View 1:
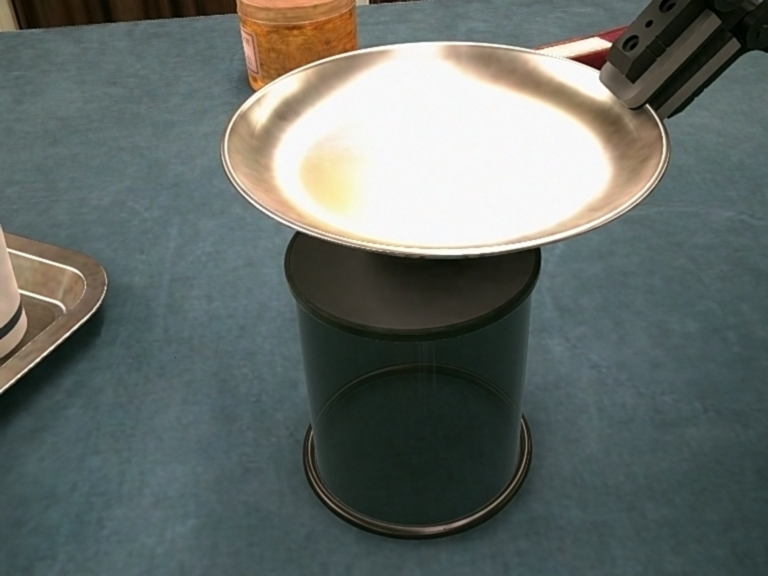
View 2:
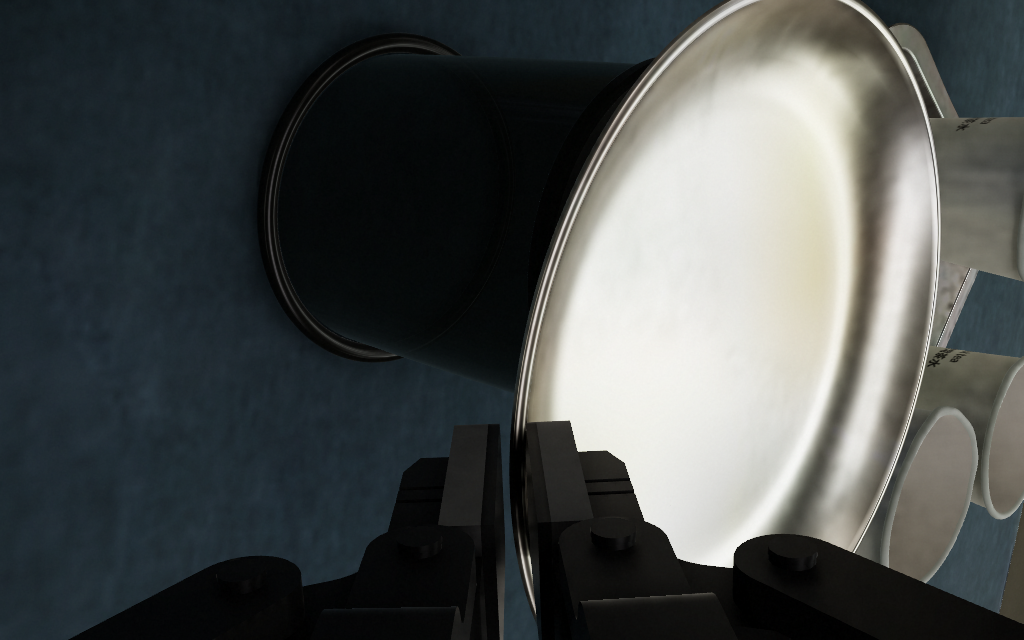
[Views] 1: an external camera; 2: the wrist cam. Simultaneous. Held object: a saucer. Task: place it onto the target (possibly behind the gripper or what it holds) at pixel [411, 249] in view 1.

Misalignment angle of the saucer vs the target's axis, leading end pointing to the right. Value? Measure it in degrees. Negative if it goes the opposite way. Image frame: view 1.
-1

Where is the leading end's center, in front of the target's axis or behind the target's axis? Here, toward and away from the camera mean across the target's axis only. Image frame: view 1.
Behind

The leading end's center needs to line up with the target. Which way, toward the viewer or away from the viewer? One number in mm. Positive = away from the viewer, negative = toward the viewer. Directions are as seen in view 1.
-17

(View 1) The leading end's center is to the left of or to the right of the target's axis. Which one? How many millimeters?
Right, 10 mm

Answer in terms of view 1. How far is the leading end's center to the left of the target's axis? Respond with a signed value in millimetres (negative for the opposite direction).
-10

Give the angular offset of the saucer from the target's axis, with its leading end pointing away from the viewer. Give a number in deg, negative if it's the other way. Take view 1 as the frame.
0

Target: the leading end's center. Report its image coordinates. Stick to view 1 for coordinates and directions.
(441,163)

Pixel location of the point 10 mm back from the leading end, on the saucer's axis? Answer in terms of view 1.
(441,135)

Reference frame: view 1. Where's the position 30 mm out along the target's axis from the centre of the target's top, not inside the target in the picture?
(409,169)

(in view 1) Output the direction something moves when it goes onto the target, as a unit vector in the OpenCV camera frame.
[0.05, 0.79, 0.61]

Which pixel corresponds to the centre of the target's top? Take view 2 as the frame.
(672,253)

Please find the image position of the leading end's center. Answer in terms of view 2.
(716,348)

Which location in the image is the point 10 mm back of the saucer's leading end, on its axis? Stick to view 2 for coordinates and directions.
(759,360)

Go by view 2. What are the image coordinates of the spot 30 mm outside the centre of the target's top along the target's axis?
(793,278)

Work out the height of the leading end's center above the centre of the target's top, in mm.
22 mm

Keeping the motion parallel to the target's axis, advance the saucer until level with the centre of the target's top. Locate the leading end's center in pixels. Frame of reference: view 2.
(628,324)

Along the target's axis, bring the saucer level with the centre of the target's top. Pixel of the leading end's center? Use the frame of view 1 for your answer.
(441,220)

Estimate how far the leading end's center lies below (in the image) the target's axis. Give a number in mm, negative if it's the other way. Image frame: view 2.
17

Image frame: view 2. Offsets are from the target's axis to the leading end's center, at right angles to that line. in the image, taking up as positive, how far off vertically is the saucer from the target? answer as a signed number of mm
-17 mm
